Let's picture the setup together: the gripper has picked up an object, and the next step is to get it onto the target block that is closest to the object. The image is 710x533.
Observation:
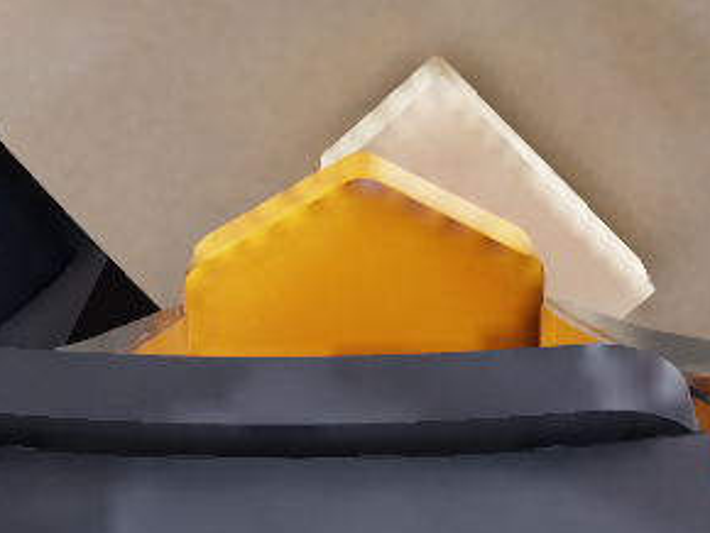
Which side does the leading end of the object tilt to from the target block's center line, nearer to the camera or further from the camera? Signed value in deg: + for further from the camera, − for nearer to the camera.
5
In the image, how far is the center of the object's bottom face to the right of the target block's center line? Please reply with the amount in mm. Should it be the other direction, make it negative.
-22.0
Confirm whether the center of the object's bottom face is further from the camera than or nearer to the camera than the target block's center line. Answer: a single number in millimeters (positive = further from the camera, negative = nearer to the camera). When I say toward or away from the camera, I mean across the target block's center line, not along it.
-5.1
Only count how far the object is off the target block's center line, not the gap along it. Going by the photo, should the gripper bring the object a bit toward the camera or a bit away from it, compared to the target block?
A bit away from the camera, 5.1 mm.
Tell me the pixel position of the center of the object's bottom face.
(364, 326)
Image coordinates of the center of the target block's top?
(493, 242)
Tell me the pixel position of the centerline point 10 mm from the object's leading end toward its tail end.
(365, 353)
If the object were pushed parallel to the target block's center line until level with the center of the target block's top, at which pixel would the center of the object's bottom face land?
(362, 236)
